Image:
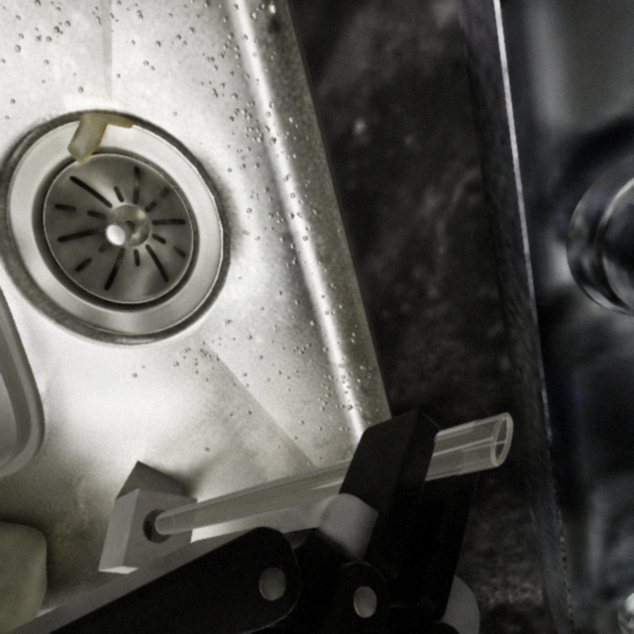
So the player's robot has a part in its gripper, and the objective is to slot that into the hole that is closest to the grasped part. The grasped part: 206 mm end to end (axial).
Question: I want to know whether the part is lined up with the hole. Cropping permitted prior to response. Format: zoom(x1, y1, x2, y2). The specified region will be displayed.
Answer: zoom(100, 470, 200, 570)
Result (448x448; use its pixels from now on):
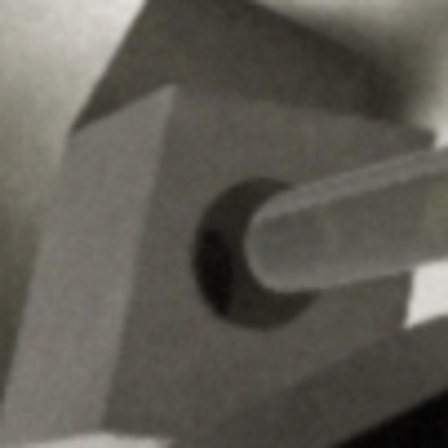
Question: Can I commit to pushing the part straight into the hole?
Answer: Yes. It's lined up and straight, so guide it straight in.
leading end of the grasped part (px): (289, 242)
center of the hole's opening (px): (262, 253)
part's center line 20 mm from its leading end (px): (358, 225)
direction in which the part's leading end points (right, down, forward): [-0.56, 0.37, 0.74]
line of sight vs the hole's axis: 20°
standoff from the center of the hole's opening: 4 mm
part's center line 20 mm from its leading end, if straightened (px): (358, 221)
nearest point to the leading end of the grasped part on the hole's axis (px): (274, 249)
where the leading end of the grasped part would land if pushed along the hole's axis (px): (277, 246)
